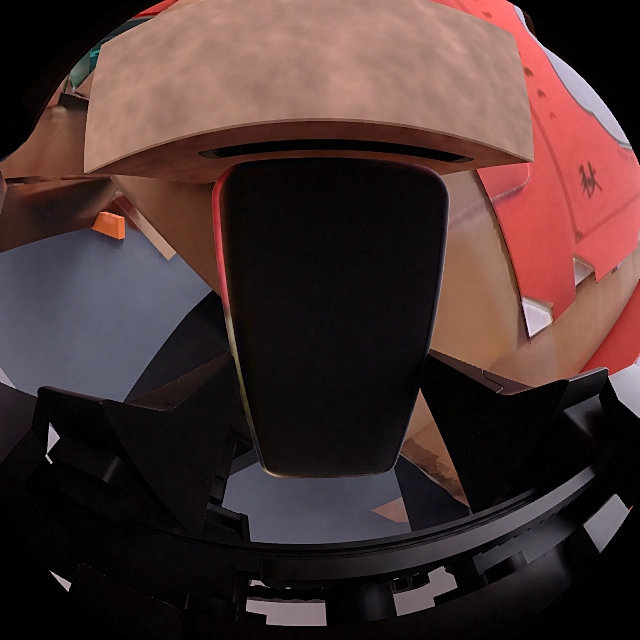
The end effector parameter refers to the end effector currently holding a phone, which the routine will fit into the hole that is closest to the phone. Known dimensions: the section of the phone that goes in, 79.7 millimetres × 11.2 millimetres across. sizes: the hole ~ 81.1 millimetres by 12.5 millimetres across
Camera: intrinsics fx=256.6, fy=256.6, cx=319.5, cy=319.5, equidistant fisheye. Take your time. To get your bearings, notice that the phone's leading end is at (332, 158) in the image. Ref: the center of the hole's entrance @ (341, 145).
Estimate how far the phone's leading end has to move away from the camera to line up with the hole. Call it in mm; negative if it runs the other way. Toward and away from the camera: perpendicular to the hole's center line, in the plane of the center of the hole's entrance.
-3.6
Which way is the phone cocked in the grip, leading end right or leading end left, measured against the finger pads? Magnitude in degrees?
Left, 0.7°
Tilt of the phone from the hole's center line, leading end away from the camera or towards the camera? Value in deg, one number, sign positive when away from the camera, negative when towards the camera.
-0.6
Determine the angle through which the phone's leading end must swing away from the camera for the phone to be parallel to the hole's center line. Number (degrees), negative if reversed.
0.6
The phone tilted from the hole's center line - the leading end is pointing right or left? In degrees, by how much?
Right, 0.3°
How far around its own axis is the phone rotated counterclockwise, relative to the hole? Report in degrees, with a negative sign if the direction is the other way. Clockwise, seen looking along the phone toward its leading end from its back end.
0.6
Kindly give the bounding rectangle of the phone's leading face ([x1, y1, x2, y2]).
[226, 162, 435, 168]
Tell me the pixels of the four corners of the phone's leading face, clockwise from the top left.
(226, 162), (435, 165), (423, 168), (235, 167)
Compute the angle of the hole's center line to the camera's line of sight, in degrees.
75.2°
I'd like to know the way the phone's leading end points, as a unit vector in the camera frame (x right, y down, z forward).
[-0.01, -0.91, -0.42]
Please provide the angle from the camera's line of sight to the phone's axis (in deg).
78.8°
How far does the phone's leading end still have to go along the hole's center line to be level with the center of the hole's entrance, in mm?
3.9 mm
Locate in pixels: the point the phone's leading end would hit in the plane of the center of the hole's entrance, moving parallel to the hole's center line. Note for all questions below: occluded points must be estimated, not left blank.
(332, 147)
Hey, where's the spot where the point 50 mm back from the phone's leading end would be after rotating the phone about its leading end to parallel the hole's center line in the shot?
(333, 302)
